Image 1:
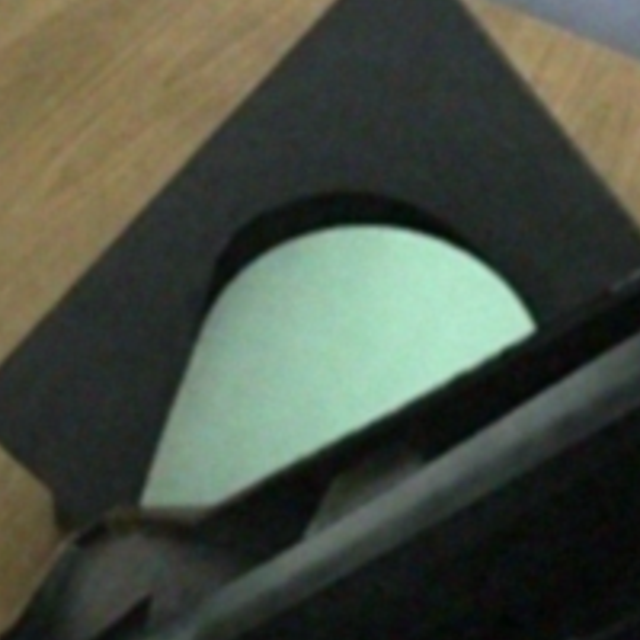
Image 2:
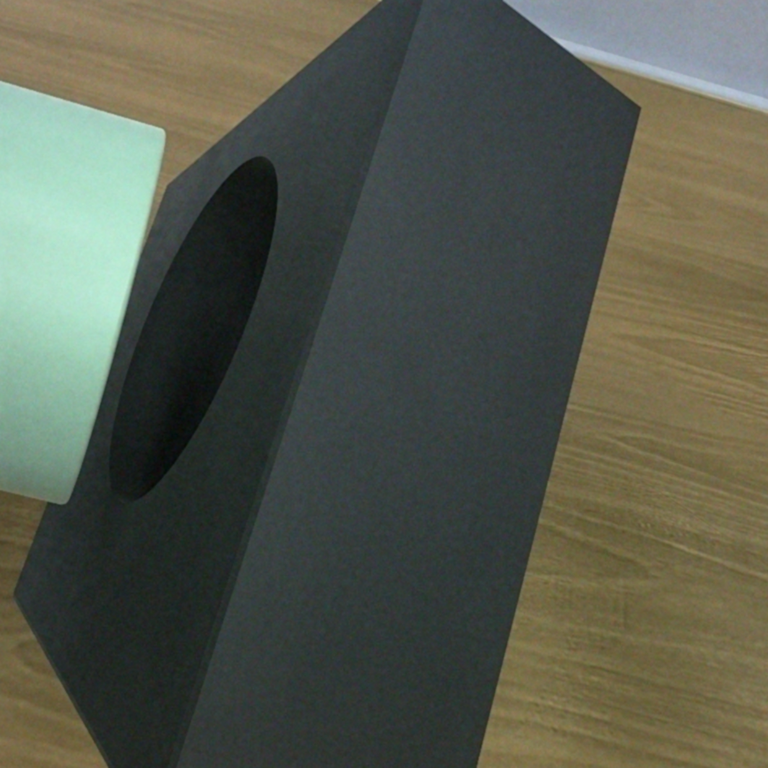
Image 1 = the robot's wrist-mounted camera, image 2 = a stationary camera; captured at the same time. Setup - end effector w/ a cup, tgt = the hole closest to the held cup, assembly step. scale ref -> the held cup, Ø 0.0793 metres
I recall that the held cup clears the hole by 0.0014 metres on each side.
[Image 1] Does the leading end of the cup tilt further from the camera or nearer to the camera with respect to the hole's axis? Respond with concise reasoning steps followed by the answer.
If it were straight, the cup would be seen about 22° from end-on
It's seen about 33° from end-on
Its tail end leans 33 - 22 = 11° further from the camera, so its leading end points nearer to the camera
So: Nearer
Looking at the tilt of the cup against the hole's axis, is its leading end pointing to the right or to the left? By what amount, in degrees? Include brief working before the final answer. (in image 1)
Leading end at (366, 393)
10 mm back along its center line: (361, 418)
If it were straight, that would be at (363, 411)
The difference has a component of 0.3 px to the left
At about 4.63 px/mm, that's 0.3 / 4.63 = 0.1 mm
Its tail end leans asin(0.1 / 10) = 1° that way, so its leading end points to the right
So: 1 degree right
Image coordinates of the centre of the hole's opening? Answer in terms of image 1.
(343, 366)
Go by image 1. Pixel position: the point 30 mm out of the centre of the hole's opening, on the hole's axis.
(331, 416)
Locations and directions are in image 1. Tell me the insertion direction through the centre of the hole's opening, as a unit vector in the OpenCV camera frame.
[0.11, -0.46, 0.88]
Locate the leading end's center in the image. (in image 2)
(114, 316)
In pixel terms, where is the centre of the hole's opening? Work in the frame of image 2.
(184, 324)
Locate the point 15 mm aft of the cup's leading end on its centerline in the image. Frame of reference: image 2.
(37, 296)
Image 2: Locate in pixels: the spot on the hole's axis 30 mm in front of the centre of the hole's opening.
(47, 268)
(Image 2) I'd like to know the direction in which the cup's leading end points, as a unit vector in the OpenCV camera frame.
[0.90, 0.24, 0.36]
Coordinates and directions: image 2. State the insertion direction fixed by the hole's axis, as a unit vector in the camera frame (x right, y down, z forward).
[0.81, 0.34, 0.47]
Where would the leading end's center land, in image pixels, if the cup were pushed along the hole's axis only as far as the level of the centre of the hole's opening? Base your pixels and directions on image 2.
(183, 343)
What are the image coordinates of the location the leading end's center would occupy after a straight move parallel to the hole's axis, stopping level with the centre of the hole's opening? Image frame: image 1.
(370, 369)
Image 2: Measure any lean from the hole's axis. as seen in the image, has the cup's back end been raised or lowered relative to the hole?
it's been lowered.
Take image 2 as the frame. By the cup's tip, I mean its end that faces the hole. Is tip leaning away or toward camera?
toward
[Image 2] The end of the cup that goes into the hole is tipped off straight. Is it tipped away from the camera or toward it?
toward
